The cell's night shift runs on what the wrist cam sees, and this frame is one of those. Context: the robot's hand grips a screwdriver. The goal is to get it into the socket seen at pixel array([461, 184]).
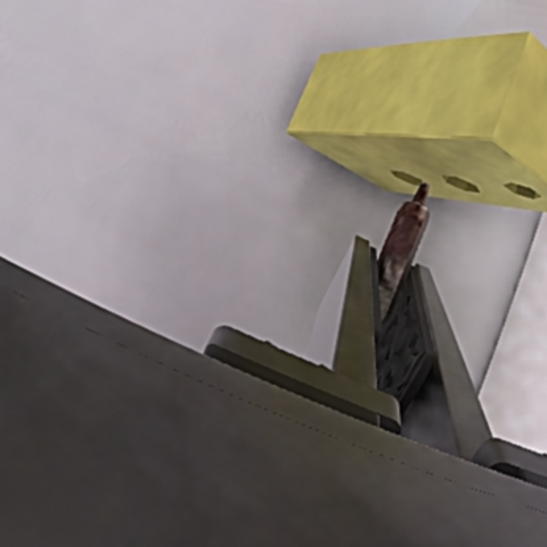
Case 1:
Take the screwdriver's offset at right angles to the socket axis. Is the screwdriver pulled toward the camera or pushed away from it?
pulled

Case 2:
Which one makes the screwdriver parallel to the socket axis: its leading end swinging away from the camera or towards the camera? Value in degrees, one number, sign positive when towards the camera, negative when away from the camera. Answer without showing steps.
7.3

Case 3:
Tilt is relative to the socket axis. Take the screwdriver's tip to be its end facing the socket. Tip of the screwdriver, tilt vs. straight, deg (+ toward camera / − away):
-7.3°
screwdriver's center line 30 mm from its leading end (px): (382, 290)
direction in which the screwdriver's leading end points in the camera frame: [0.36, -0.89, 0.28]
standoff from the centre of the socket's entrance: 4.4 mm
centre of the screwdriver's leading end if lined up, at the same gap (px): (455, 199)
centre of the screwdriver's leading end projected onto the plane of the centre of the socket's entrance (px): (431, 168)
